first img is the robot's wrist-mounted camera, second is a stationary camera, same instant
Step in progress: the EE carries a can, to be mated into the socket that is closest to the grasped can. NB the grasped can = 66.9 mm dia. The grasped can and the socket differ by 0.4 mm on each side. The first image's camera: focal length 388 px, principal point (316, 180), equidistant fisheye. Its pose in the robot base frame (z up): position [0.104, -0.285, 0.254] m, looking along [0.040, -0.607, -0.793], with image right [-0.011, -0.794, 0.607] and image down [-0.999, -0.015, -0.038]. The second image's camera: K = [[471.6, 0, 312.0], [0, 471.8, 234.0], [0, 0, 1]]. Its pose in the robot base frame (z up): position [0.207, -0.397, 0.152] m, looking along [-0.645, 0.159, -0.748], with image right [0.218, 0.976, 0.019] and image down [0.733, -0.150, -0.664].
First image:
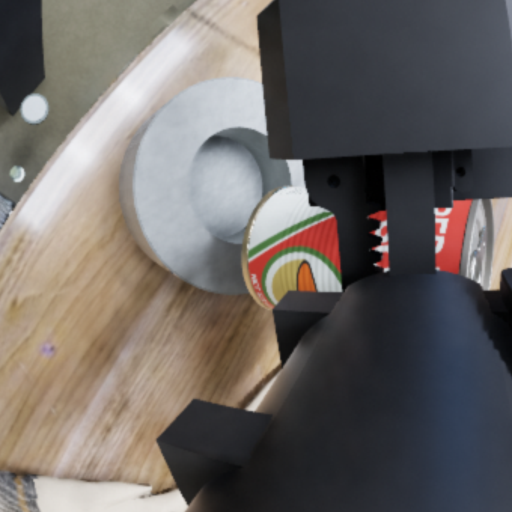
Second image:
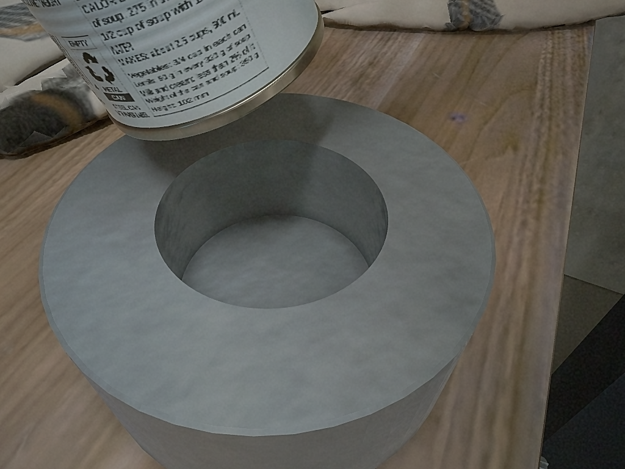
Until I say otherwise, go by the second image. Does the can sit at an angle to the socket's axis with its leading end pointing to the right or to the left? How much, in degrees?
right, 19°
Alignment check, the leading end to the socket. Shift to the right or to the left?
right
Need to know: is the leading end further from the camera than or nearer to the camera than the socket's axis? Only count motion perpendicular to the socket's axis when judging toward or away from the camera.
further
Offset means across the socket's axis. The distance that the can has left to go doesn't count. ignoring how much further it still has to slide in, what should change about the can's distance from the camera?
make it closer
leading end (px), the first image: (285, 248)
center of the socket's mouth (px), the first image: (243, 185)
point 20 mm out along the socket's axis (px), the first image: (259, 184)
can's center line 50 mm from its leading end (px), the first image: (371, 260)
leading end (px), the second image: (214, 62)
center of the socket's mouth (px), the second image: (272, 210)
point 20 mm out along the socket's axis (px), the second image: (269, 157)
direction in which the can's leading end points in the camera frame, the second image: [0.30, 0.61, 0.73]
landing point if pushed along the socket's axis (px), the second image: (226, 143)
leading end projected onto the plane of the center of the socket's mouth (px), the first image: (259, 243)
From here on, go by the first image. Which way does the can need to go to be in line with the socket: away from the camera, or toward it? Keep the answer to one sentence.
It needs to go toward the camera.
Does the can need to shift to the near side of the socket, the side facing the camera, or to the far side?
near
